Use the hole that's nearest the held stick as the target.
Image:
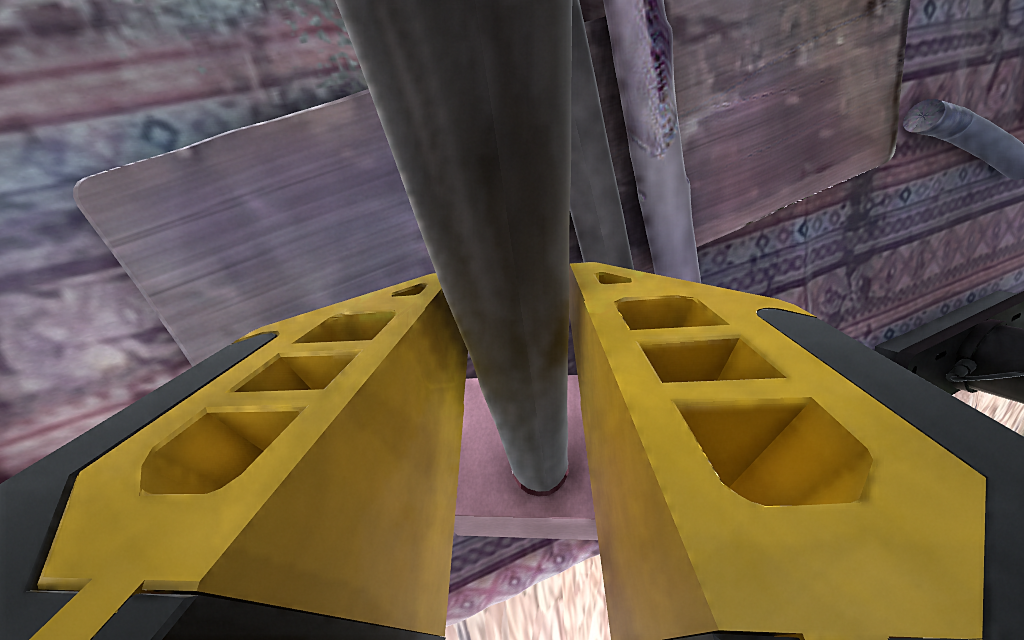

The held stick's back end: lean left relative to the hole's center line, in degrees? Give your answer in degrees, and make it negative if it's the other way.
-1.1

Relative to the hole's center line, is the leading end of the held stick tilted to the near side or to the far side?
Far side

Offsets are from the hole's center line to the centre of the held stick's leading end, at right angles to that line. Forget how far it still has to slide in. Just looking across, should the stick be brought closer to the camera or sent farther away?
farther away
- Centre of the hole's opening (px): [539, 465]
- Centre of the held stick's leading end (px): [539, 461]
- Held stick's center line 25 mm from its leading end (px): [535, 437]
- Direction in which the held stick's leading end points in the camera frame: [0.12, 0.63, 0.77]
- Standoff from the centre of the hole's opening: 9.3 mm
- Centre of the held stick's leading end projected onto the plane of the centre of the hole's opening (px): [541, 469]
